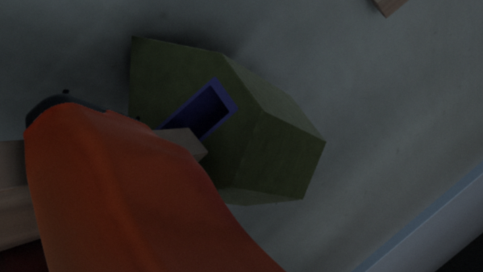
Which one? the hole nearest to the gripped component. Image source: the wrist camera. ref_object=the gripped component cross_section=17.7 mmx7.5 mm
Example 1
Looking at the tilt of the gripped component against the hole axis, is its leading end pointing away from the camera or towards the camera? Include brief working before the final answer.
Leading end at (172, 164)
50 mm back along its center line: (33, 193)
If it were straight, that would be at (10, 131)
The difference has a component of 33.7 px towards the camera
At about 4.88 px/mm, that's 33.7 / 4.88 = 6.9 mm
Its back end leans asin(6.9 / 50) = 8° that way, so its leading end points away from the camera
Answer: away
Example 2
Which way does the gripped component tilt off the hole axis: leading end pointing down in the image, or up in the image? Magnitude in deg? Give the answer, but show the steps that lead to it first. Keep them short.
Leading end at (172, 164)
50 mm back along its center line: (33, 193)
If it were straight, that would be at (10, 131)
The difference has a component of 52.4 px down in the image
At about 6.66 px/mm, that's 52.4 / 6.66 = 7.9 mm
Its back end leans asin(7.9 / 50) = 9° that way, so its leading end points up in the image
Answer: 9° up
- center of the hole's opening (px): (190, 124)
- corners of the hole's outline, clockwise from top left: (153, 135), (210, 84), (230, 112), (170, 163)
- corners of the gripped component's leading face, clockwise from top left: (136, 177), (189, 126), (209, 152), (155, 202)
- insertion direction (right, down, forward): [0.49, 0.19, 0.85]
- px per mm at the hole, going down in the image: 4.3
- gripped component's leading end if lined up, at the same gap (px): (182, 121)
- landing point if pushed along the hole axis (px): (180, 166)
